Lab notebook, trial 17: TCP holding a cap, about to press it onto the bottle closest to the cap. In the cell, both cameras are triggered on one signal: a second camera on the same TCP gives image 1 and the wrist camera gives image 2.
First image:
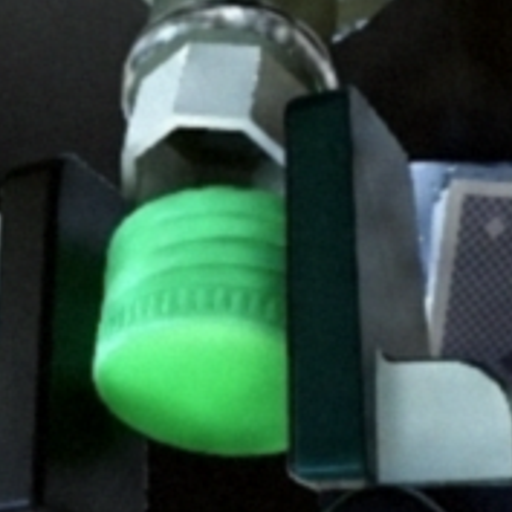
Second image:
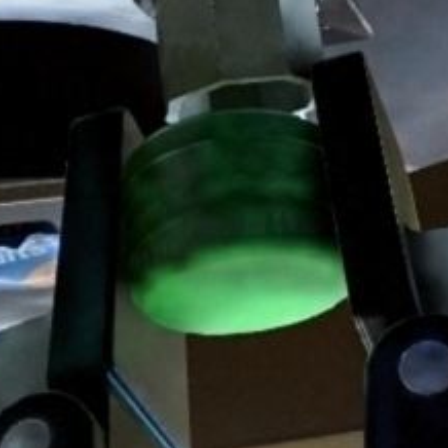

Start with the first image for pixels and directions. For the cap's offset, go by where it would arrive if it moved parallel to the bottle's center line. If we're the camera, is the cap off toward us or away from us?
away from us

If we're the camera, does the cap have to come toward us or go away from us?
toward us

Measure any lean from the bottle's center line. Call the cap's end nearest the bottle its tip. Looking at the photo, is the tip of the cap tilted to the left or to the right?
To the left.

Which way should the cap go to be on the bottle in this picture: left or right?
left

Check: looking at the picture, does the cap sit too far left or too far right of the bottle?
Too far right

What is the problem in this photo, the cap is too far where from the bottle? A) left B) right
B

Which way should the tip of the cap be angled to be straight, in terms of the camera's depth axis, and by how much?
Away from the camera, 12°

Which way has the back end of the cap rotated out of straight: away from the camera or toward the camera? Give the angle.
Away from the camera, 12°

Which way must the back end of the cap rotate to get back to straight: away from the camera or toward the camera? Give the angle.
Toward the camera, 12°
